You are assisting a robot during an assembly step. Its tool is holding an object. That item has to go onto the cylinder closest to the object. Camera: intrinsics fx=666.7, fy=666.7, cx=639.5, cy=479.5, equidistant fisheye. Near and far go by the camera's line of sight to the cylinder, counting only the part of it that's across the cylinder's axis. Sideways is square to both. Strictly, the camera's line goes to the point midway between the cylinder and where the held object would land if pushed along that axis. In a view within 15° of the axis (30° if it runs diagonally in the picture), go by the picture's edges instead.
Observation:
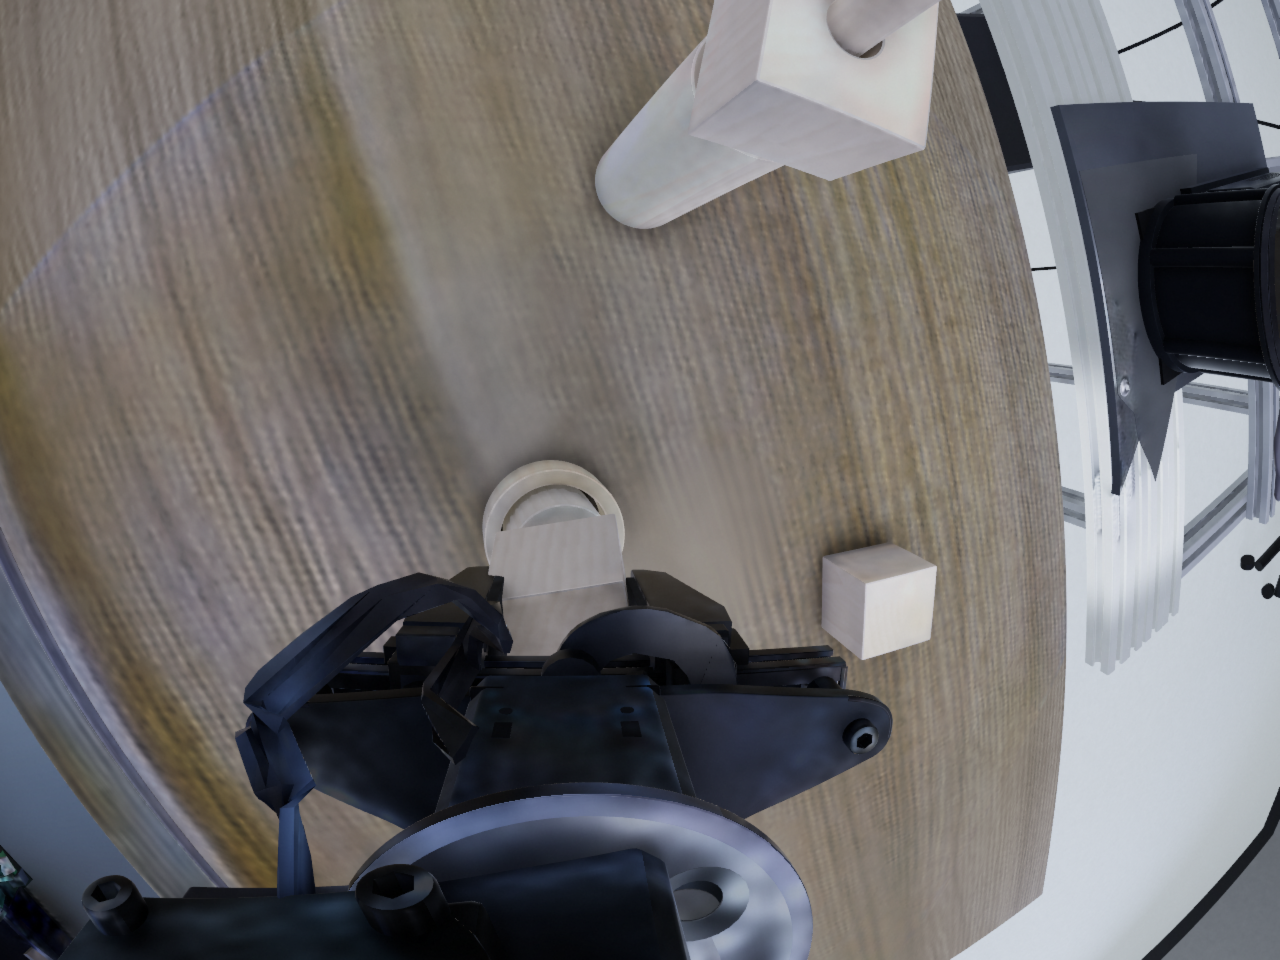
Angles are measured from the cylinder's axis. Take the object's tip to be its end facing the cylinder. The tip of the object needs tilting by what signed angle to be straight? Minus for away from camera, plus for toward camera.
-8°
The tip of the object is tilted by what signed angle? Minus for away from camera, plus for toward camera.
+8°
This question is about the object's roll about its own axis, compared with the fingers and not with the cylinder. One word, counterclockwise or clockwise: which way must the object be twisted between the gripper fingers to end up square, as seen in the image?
clockwise
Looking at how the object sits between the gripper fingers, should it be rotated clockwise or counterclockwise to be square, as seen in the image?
Clockwise
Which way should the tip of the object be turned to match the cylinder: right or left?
Left
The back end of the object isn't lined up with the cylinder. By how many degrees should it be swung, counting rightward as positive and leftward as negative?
+13°
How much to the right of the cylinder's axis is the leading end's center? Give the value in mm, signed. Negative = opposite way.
-1.3
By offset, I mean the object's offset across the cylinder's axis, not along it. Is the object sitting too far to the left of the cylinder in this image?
Yes
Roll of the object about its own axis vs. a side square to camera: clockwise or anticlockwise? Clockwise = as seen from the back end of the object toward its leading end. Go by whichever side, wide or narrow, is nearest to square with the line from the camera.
Anticlockwise
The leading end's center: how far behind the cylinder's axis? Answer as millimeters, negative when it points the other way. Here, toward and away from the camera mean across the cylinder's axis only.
-0.8
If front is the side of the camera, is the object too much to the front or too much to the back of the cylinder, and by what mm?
Too much to the front, 0.8 mm.
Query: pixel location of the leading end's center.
[565, 572]
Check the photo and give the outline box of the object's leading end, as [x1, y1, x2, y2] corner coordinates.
[495, 512, 631, 627]
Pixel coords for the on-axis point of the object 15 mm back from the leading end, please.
[565, 608]
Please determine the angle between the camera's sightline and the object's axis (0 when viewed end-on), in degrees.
33 deg
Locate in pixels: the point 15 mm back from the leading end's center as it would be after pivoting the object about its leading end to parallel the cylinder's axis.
[575, 595]
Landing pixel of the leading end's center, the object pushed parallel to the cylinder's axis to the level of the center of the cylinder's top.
[558, 556]
